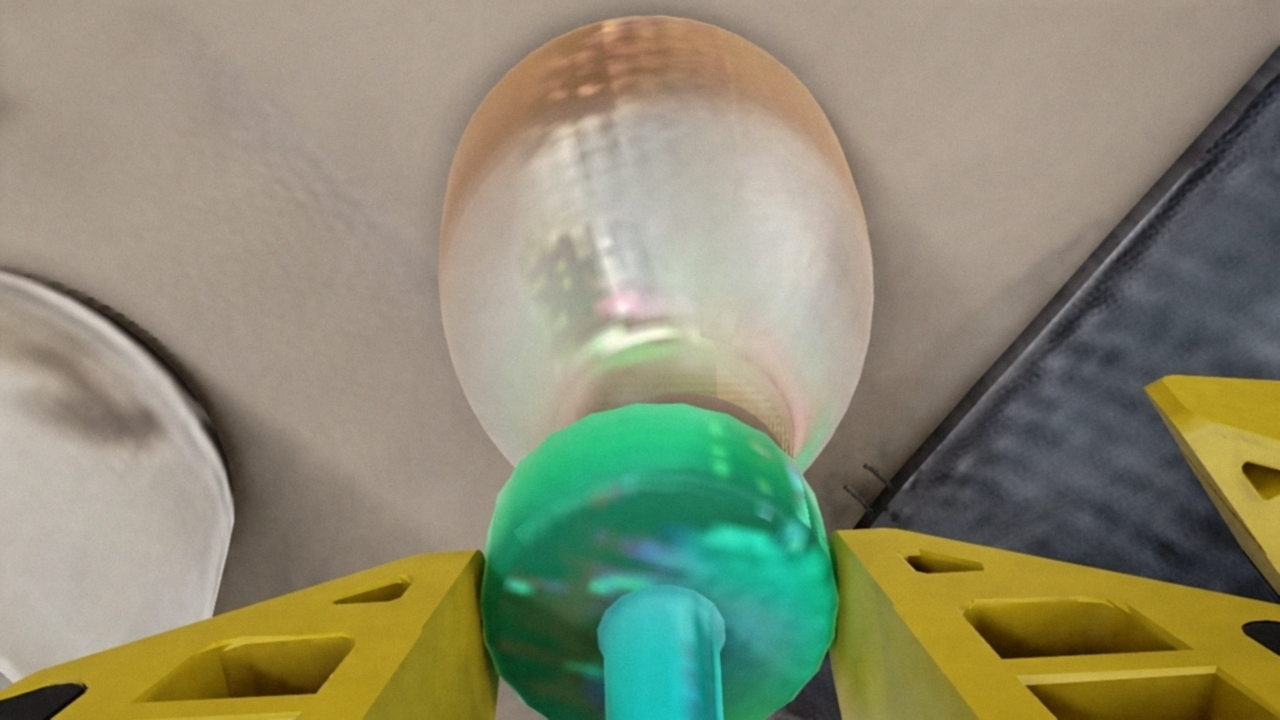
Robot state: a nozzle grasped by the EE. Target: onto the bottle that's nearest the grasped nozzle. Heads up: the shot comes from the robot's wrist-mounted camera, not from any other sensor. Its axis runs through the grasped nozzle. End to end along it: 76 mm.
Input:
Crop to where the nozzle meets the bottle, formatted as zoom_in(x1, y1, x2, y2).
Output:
zoom_in(380, 30, 1070, 720)
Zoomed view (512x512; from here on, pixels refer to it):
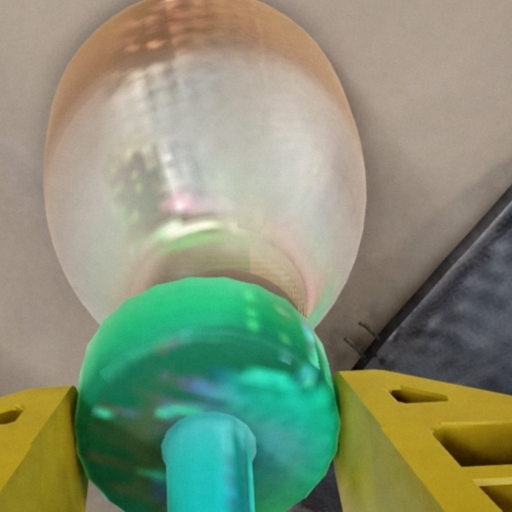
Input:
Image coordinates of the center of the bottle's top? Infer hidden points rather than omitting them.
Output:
[221, 341]
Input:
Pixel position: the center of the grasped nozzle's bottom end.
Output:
[204, 380]
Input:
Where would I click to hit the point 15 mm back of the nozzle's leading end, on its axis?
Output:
[209, 461]
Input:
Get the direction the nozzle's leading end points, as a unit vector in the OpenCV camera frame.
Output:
[-0.03, -0.46, 0.89]
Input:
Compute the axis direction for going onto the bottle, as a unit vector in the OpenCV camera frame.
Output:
[-0.03, -0.47, 0.88]
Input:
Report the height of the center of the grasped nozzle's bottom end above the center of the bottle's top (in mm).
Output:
12 mm
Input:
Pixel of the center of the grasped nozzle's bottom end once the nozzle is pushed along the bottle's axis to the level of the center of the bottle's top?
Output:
[200, 327]
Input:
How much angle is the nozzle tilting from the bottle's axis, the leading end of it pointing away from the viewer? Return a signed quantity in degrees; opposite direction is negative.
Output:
0.7
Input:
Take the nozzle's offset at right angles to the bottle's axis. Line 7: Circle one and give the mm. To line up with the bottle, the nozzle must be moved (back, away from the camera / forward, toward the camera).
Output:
Back, away from the camera, 3 mm
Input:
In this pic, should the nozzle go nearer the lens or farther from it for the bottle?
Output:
Farther
